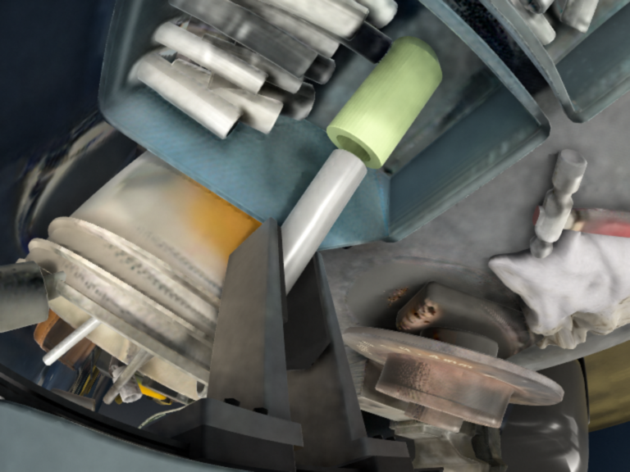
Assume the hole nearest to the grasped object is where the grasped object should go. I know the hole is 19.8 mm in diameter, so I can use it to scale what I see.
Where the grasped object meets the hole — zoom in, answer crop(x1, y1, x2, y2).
crop(250, 100, 420, 270)
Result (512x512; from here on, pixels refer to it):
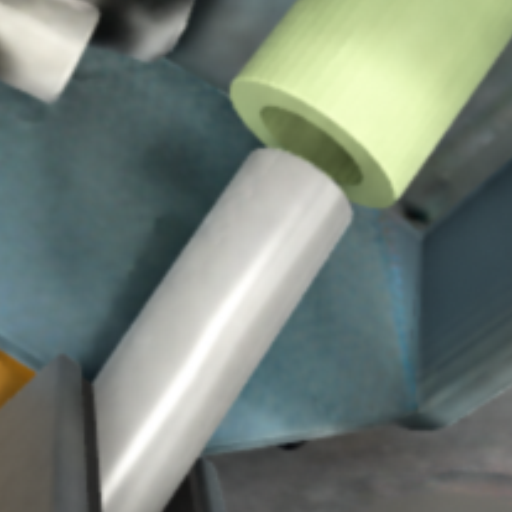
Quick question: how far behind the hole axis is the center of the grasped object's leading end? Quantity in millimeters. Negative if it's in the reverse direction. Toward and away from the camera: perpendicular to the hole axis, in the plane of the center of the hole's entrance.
-1.7
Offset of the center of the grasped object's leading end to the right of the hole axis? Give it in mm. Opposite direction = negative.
2.5
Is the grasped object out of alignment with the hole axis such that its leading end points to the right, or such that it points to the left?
left
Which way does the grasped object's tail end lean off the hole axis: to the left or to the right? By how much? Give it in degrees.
2° right
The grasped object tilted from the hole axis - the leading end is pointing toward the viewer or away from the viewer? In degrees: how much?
6° away
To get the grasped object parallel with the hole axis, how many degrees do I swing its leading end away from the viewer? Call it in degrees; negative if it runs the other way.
-6
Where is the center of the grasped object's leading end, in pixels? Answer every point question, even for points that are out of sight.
(303, 183)
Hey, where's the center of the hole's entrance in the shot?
(311, 146)
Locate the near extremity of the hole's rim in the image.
(322, 129)
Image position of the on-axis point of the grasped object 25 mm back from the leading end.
(217, 311)
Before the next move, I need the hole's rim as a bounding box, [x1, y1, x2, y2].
[259, 105, 362, 185]
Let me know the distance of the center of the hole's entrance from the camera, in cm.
15.9 cm
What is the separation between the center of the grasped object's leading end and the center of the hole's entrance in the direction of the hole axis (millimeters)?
6.3
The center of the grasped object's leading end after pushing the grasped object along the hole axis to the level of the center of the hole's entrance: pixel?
(325, 152)
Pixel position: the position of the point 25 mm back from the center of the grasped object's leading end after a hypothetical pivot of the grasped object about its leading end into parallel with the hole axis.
(210, 310)
